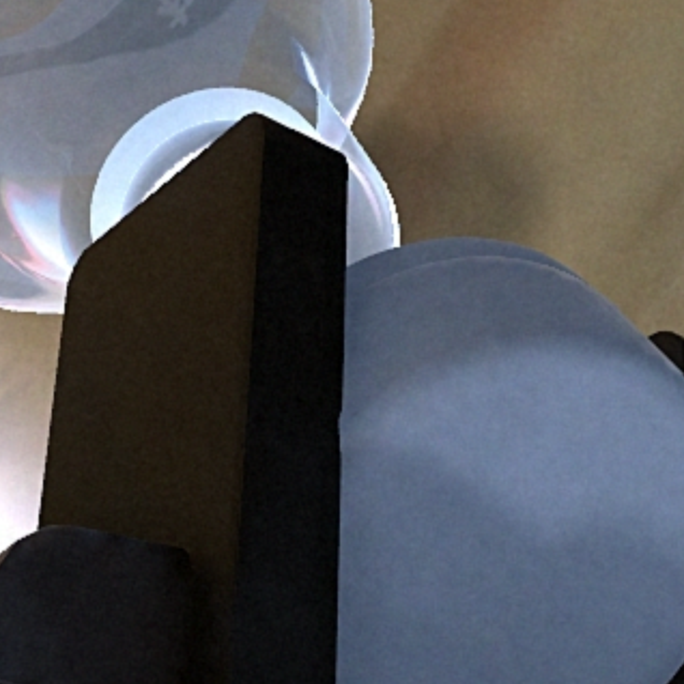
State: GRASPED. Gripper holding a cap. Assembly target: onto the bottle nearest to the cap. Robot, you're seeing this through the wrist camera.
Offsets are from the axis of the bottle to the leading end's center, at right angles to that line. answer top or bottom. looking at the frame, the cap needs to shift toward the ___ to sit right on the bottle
bottom
